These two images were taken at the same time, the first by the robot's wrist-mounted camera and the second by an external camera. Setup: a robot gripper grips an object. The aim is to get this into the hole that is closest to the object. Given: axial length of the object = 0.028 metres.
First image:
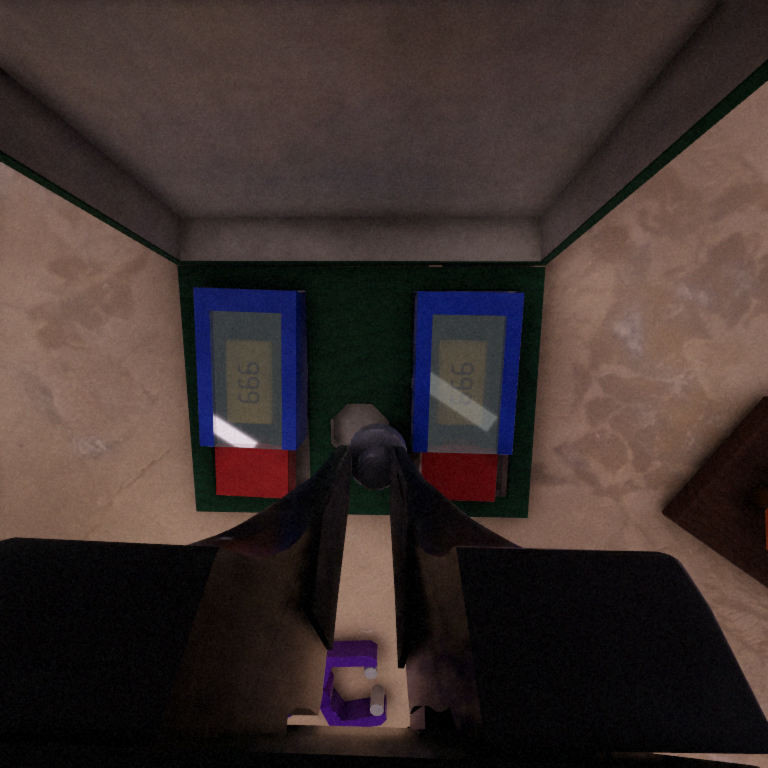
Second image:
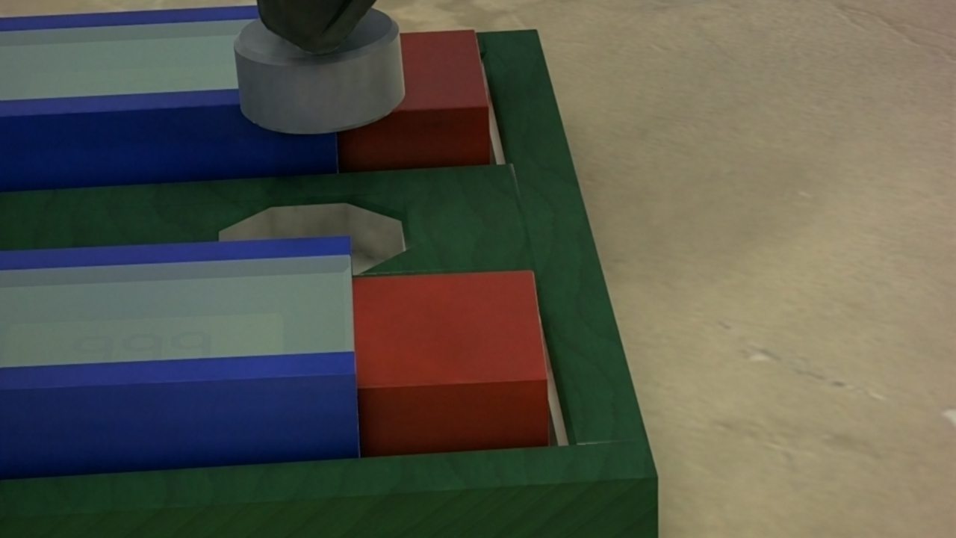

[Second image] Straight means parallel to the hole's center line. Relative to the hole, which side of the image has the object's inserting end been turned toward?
Right
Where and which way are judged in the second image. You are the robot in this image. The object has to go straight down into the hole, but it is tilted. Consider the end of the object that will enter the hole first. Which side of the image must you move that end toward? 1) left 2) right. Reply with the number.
1
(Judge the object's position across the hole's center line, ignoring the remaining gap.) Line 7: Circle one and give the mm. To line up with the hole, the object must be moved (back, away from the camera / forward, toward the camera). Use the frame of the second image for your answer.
Forward, toward the camera, 10.0 mm
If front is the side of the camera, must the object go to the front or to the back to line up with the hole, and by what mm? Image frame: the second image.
To the front, 10.0 mm.
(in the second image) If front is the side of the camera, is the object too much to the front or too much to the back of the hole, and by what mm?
Too much to the back, 10.0 mm.
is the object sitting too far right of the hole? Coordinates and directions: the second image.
yes
